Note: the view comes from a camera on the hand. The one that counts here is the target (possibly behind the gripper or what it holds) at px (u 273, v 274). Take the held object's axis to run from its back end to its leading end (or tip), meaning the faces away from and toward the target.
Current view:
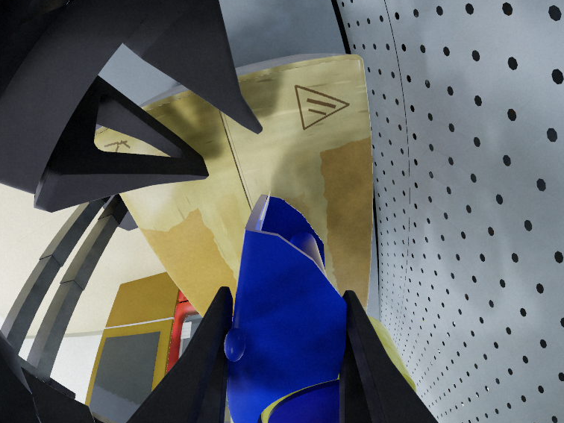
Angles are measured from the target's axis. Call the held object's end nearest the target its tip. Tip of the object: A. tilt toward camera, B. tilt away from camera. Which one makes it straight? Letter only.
A

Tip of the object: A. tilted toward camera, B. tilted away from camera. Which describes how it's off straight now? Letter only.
B

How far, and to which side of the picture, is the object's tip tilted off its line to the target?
6° to the right

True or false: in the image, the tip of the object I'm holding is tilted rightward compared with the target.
True

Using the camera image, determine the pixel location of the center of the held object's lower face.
[279, 319]

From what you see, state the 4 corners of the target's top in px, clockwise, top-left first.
[90, 137], [365, 59], [365, 329], [235, 357]

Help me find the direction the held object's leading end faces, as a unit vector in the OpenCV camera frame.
[0.00, -0.24, 0.97]

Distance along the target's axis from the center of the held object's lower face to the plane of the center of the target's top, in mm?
37 mm

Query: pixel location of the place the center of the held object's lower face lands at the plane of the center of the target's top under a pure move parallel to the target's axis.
[273, 276]

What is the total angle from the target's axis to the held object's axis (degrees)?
21 degrees
